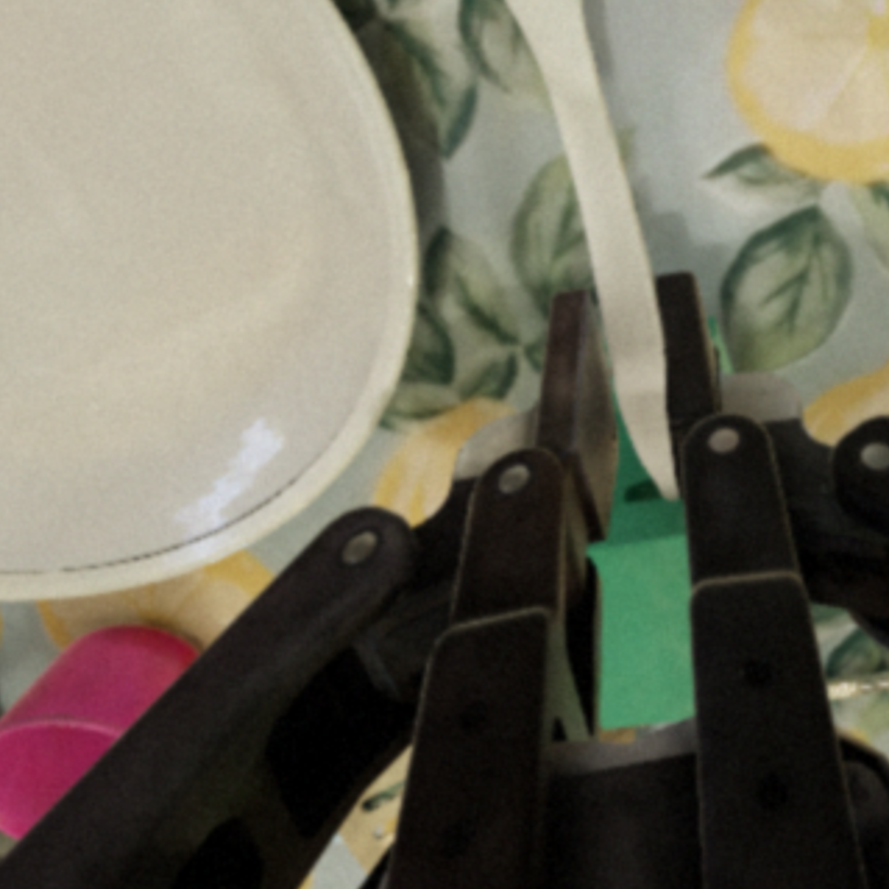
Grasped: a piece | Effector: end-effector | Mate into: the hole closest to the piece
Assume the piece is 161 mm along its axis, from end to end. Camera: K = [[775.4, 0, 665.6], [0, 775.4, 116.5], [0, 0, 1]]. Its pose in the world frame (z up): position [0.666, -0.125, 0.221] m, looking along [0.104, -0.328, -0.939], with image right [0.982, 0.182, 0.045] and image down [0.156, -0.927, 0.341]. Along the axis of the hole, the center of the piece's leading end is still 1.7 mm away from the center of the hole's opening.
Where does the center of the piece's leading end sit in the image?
[673, 495]
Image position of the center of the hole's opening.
[656, 487]
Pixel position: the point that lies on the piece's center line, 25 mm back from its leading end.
[649, 396]
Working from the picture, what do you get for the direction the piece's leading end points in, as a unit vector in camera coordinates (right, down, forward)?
[0.19, 0.93, 0.32]
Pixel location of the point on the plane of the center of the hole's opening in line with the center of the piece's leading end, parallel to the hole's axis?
[676, 501]
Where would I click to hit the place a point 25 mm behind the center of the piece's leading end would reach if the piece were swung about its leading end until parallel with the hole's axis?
[635, 401]
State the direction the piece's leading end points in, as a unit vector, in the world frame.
[0.37, -0.93, 0.02]
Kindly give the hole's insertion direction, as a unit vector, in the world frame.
[0.47, -0.88, 0.00]
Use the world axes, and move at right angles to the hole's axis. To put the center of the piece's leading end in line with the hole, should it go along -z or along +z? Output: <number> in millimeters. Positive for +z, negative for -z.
-5
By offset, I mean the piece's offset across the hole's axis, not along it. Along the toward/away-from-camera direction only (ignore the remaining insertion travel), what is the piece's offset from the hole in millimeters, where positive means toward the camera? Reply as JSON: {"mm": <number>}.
{"mm": 6}
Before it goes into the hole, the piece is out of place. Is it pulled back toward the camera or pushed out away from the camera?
Pulled back
